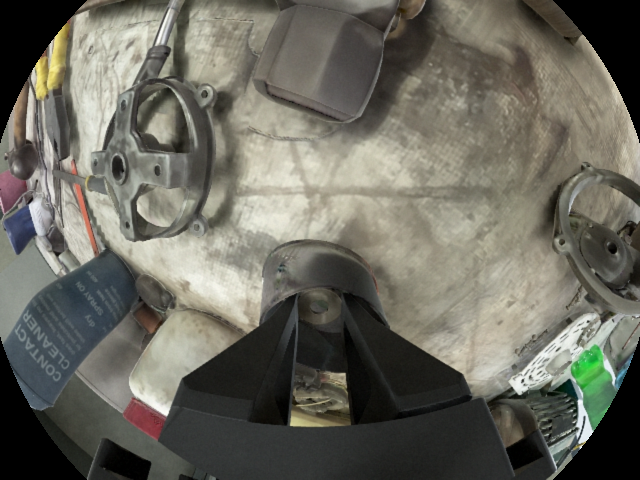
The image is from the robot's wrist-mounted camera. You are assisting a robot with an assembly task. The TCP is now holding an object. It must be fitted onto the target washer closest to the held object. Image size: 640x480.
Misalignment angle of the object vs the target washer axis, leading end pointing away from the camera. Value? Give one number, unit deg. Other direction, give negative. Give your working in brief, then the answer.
If it were straight, the object would be seen about 46° from end-on
It's seen about 38° from end-on
Its back end leans 46 - 38 = 8° toward the camera, so its leading end points away from the camera
Answer: 8
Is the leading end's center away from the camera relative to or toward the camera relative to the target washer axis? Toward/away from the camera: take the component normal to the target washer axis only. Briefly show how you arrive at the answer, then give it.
Leading end at (319, 305), target washer at (332, 295)
Gap along the axis ≈ 21.4 mm
Pushed straight on, it lands at (324, 279)
Its miss has a component of 14.9 px toward the camera
Scale that way ≈ 1.24 px/mm
Offset = 14.9 / 1.24 = 12.0 mm
Answer: toward
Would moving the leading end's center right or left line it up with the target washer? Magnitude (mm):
right, 6.2 mm
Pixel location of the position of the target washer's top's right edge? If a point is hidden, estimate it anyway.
(353, 299)
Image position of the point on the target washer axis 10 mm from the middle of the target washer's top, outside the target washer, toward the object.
(330, 307)
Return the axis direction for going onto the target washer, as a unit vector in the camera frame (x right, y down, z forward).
[0.15, -0.49, 0.86]
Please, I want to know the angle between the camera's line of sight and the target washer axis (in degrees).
43 deg
